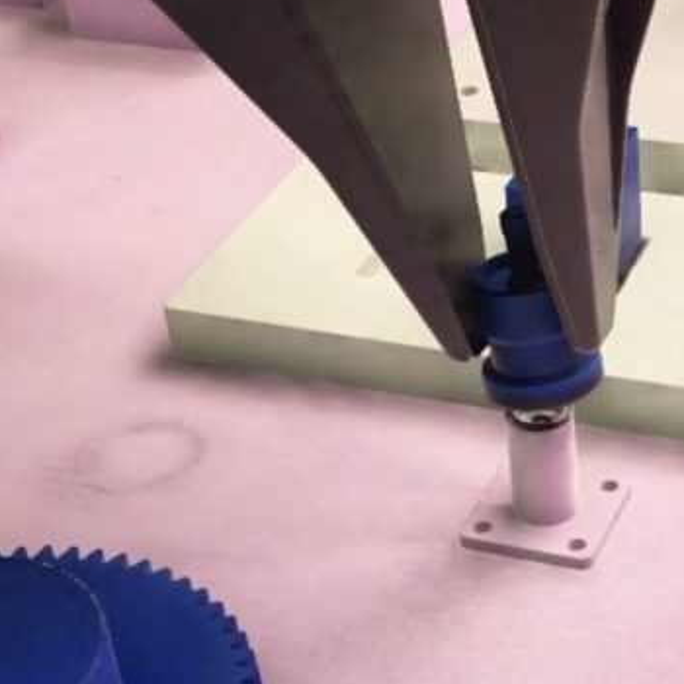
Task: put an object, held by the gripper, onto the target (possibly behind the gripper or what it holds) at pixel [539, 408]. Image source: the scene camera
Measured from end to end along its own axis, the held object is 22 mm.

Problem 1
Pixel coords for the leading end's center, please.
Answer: (544, 384)

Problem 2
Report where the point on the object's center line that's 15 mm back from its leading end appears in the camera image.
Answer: (524, 267)

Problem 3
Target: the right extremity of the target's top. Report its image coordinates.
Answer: (574, 405)

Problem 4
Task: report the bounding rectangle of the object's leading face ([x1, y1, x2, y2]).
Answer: [484, 356, 604, 413]

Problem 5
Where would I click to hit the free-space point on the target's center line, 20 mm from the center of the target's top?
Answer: (528, 265)

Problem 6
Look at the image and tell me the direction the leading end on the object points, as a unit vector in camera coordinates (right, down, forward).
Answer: [0.16, 0.86, 0.48]

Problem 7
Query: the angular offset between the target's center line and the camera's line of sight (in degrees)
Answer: 55.4

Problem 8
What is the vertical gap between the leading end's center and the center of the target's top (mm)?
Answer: 6

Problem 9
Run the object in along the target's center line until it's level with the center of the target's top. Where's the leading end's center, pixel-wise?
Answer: (547, 429)

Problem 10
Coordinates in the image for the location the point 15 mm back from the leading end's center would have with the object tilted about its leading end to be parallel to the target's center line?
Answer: (536, 274)

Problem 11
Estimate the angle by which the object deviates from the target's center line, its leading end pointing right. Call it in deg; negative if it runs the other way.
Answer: +5.1

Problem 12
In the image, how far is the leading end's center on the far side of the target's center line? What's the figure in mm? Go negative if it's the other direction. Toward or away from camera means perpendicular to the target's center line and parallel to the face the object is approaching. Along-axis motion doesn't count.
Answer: -4

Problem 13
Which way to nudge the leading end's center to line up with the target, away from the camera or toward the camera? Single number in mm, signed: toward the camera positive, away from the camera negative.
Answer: -4

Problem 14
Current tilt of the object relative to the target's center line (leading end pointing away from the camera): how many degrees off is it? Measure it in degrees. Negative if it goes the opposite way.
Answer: -7.6

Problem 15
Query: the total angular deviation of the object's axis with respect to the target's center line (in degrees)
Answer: 9.1

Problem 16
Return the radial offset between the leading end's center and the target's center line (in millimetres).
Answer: 5
